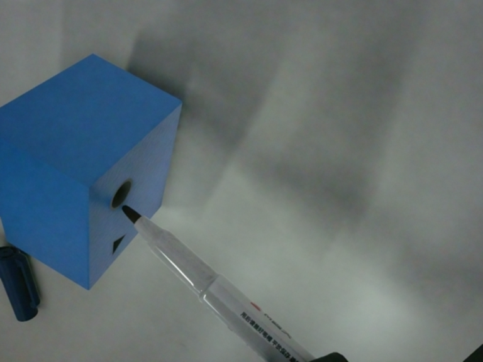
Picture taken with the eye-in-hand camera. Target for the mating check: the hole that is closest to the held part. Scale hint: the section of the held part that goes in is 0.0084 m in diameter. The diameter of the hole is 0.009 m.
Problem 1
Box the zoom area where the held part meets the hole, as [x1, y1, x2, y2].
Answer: [60, 150, 210, 300]
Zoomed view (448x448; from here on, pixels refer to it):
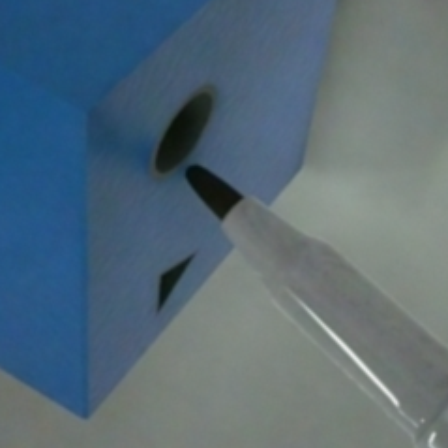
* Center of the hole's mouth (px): [184, 132]
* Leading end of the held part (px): [188, 167]
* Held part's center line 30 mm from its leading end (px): [403, 366]
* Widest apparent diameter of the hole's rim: 94 px
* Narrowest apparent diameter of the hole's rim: 31 px
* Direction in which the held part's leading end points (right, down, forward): [-0.75, -0.64, 0.14]

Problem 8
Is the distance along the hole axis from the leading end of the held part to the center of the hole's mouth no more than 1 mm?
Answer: Yes
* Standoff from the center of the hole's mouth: 0.2 mm
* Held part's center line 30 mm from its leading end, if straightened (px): [440, 314]
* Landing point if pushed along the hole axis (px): [187, 167]

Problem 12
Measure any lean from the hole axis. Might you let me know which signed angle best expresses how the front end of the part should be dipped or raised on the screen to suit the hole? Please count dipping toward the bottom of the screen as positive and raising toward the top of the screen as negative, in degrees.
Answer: +12°

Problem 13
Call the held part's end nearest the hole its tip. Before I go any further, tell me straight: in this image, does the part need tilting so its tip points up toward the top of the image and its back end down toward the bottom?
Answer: No

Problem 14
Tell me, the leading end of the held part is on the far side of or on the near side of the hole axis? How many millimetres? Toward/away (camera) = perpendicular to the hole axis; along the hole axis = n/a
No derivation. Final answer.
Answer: Far side, 6.2 mm
